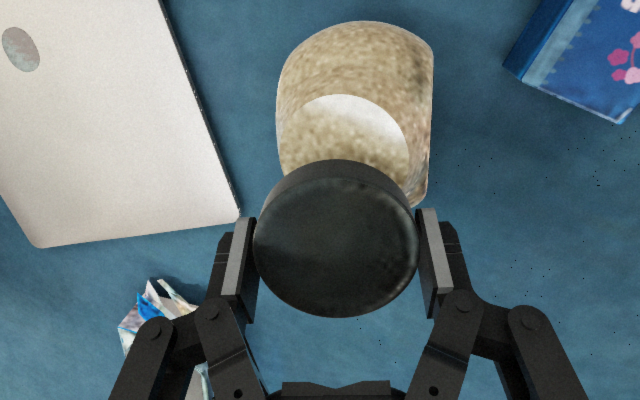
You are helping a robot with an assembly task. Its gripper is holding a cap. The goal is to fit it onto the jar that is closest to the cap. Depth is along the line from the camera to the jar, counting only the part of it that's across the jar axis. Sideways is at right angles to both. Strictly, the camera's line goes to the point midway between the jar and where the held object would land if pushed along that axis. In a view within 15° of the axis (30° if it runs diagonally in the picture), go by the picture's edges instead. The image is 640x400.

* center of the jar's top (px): (341, 160)
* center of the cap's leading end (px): (336, 230)
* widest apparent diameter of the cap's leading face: 153 px
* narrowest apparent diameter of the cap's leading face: 131 px
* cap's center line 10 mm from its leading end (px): (335, 243)
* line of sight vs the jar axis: 24 deg
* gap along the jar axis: 7.5 mm
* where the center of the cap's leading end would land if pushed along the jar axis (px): (339, 221)
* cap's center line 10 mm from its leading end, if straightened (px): (331, 242)

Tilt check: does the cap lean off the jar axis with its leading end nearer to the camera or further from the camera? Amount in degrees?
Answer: 4 deg further

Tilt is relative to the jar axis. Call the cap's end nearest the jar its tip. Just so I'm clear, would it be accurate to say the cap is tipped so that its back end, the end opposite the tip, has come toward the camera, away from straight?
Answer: Yes

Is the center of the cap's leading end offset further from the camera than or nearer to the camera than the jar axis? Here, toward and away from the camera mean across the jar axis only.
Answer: further
